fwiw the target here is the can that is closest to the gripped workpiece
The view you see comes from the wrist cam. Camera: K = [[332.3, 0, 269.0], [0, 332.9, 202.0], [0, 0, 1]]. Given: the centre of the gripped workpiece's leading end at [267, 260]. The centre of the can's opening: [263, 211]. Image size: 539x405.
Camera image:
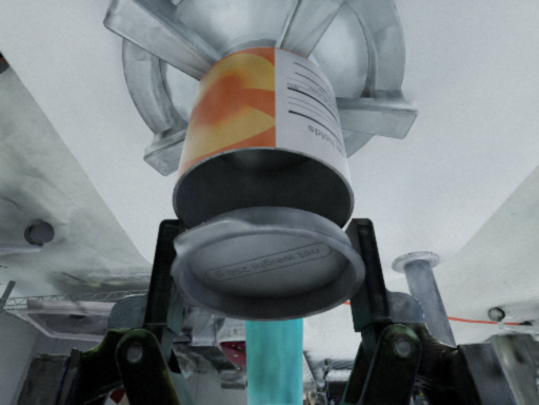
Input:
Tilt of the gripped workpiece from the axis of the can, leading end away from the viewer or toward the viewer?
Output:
Away
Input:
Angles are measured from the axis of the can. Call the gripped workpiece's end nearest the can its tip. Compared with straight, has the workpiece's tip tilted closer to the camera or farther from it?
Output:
Farther from the camera.
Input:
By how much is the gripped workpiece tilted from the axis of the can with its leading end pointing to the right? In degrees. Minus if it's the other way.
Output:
-0.6
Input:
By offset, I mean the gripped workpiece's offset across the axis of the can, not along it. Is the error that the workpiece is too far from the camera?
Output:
Yes
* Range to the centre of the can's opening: 12.0 cm
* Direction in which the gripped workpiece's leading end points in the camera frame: [-0.01, -0.76, 0.66]
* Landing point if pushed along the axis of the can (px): [268, 227]
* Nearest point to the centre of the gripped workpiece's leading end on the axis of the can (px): [263, 245]
